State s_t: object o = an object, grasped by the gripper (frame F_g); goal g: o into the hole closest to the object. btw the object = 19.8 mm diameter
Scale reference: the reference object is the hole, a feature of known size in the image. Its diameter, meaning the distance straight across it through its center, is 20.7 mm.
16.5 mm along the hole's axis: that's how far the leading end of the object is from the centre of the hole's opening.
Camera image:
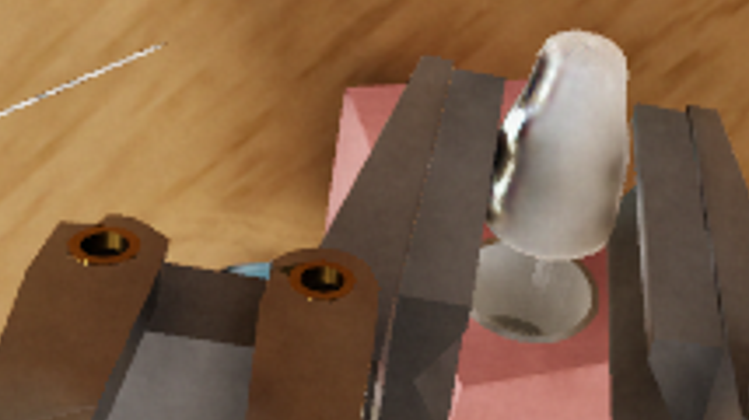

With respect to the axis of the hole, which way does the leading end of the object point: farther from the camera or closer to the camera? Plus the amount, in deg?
6° closer
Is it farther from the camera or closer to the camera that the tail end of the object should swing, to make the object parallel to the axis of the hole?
Closer
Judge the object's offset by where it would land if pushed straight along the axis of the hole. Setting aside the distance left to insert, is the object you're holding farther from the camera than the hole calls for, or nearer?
Nearer
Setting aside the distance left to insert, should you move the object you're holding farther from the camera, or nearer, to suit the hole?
Farther
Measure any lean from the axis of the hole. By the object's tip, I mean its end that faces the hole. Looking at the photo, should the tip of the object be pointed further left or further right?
It should be pointed further left.
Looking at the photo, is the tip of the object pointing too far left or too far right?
It's pointing too far right.
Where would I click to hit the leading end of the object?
[545, 224]
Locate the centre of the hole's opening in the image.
[527, 286]
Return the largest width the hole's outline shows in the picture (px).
131
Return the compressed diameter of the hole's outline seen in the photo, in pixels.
92
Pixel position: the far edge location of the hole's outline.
[540, 244]
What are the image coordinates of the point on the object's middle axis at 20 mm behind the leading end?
[574, 110]
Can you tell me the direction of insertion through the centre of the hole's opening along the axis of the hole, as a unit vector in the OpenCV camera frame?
[-0.25, 0.76, 0.59]
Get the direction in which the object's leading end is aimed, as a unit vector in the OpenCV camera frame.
[-0.24, 0.83, 0.50]
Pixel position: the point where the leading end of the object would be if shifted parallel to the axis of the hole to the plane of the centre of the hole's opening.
[522, 301]
